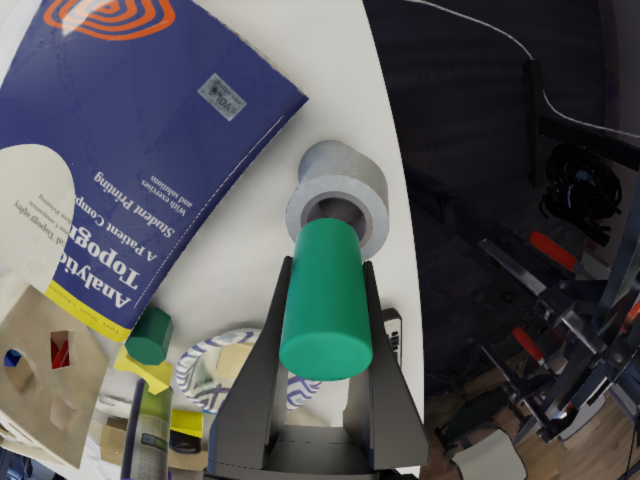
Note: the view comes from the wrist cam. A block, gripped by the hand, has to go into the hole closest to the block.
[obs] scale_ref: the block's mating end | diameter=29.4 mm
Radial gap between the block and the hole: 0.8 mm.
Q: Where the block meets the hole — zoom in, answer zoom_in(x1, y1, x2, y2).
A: zoom_in(240, 180, 470, 410)
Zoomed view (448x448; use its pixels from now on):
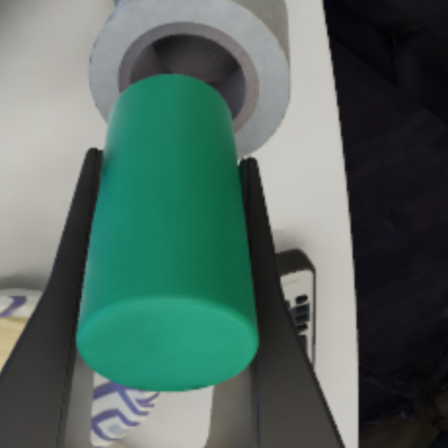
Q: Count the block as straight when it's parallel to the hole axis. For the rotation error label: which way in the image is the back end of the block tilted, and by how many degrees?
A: Right, 9.3°
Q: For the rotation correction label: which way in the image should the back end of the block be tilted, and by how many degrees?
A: Left, 9.3°
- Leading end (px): (170, 125)
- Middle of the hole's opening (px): (187, 87)
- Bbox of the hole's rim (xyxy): [130, 33, 246, 136]
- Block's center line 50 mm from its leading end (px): (168, 297)
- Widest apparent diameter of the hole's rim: 117 px
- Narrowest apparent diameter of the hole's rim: 101 px
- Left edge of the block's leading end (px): (109, 113)
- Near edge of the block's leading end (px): (184, 73)
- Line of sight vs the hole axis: 31.3°
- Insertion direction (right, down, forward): [0.18, -0.54, 0.82]
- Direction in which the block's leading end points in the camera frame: [0.02, -0.57, 0.82]
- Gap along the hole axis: 18.0 mm
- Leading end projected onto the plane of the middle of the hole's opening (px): (181, 86)
